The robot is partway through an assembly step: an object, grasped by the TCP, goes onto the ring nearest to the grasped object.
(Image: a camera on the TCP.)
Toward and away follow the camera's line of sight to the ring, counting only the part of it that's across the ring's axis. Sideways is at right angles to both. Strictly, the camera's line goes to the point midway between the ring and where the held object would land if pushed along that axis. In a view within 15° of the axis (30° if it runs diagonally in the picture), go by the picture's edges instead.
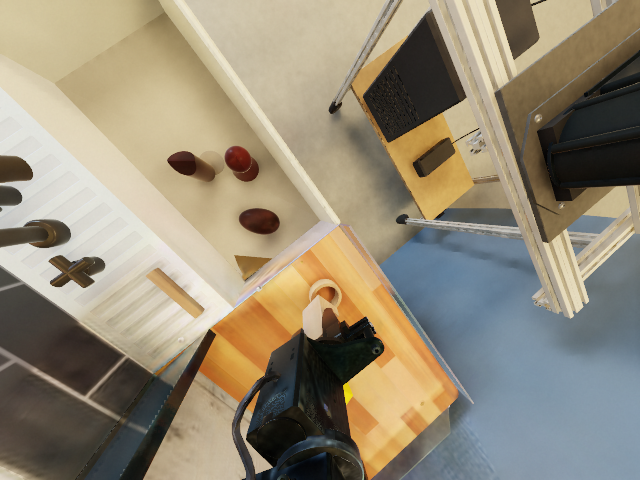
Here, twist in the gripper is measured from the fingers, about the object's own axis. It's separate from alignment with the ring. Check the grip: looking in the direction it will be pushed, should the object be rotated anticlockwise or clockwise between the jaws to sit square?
It should be rotated clockwise between the jaws.
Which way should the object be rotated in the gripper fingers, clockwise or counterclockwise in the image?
Clockwise
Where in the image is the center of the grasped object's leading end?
(319, 309)
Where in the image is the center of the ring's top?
(326, 298)
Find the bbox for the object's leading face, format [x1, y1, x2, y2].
[302, 294, 337, 323]
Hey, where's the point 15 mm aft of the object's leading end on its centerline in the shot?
(321, 318)
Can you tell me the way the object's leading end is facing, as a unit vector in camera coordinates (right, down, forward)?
[-0.11, -0.29, 0.95]
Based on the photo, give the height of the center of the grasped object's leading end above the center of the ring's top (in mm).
14.4 mm
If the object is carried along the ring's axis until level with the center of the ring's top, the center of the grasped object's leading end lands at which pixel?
(317, 303)
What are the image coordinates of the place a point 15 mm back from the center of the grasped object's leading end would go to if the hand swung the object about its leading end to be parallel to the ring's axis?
(322, 316)
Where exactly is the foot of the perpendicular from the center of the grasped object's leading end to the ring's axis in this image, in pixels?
(329, 304)
